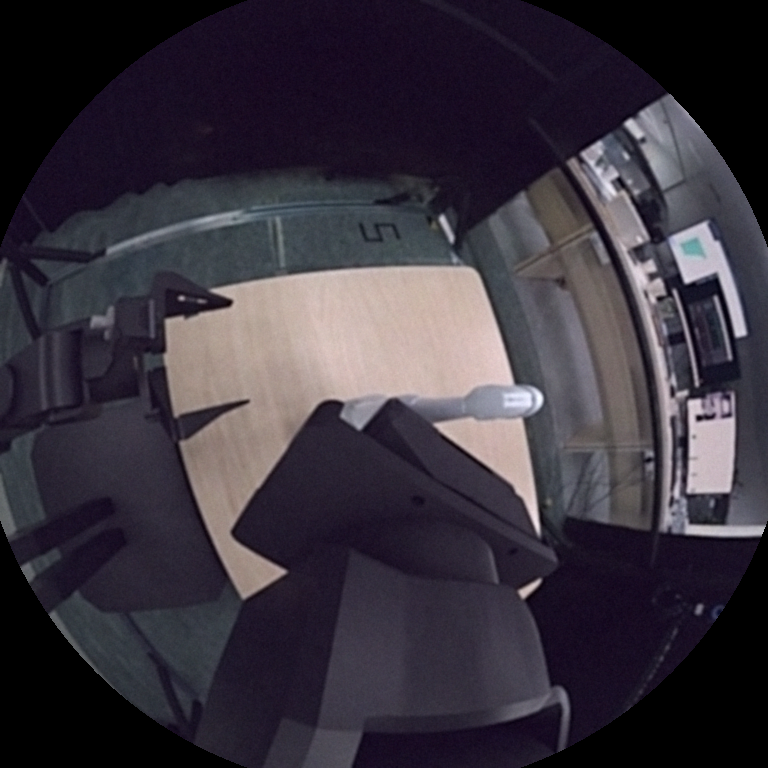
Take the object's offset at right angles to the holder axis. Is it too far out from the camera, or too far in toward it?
Too far in toward the camera, 3 mm.
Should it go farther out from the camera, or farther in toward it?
Farther out from the camera, 3 mm.
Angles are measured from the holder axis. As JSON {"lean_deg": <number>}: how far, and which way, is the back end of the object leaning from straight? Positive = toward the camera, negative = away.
{"lean_deg": 6}
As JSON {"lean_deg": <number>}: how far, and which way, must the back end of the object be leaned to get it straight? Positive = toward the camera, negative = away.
{"lean_deg": -6}
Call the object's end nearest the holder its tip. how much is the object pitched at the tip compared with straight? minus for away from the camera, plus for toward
-6°
